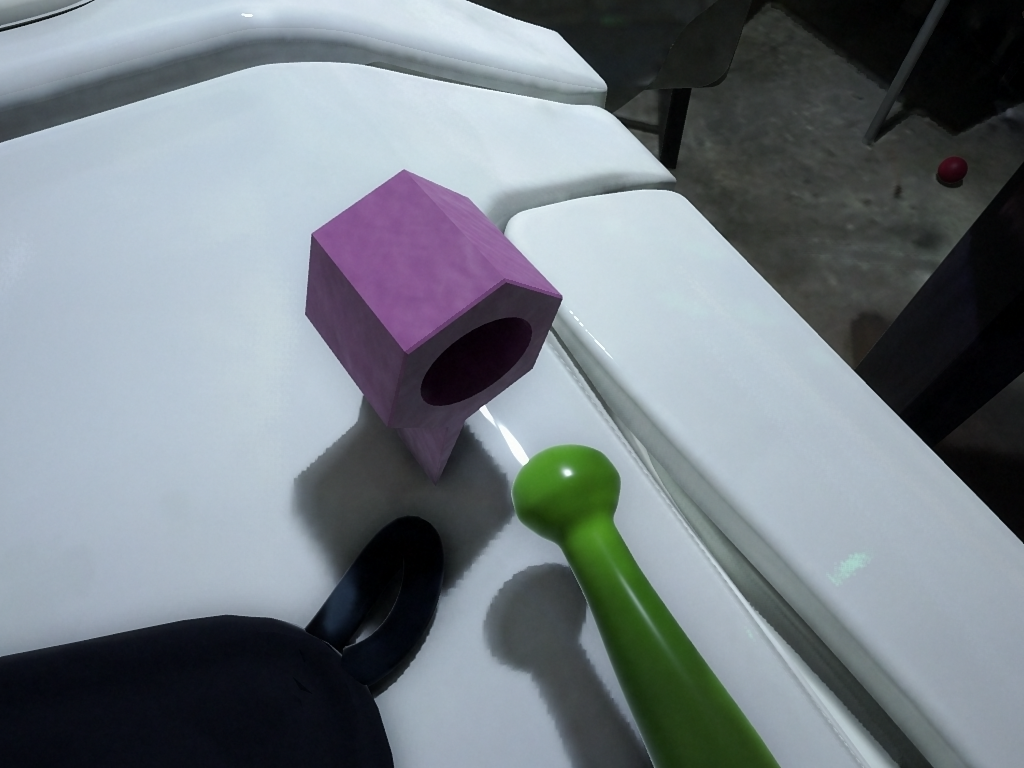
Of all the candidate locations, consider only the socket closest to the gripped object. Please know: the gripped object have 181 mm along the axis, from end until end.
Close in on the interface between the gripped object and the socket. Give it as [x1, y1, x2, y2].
[260, 188, 840, 768]
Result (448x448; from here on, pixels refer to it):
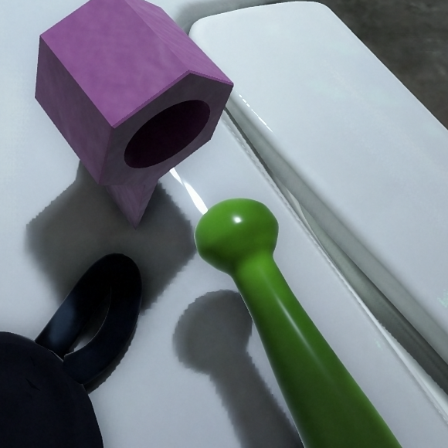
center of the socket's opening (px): (168, 134)
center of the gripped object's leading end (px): (222, 202)
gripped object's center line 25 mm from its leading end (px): (267, 299)
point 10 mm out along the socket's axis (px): (194, 165)
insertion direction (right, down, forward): [-0.59, -0.70, 0.40]
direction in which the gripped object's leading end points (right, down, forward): [-0.38, -0.82, 0.43]
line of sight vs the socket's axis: 63°
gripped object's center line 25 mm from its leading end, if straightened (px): (291, 284)
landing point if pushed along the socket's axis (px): (181, 153)
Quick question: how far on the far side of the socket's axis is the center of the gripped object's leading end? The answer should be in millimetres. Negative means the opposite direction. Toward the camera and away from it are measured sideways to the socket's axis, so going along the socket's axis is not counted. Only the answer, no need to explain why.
13
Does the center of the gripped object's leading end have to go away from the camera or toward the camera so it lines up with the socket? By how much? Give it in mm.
13 mm toward
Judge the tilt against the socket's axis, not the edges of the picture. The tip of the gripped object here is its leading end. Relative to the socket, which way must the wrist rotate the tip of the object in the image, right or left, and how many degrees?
Left, 14 degrees
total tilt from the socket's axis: 14°
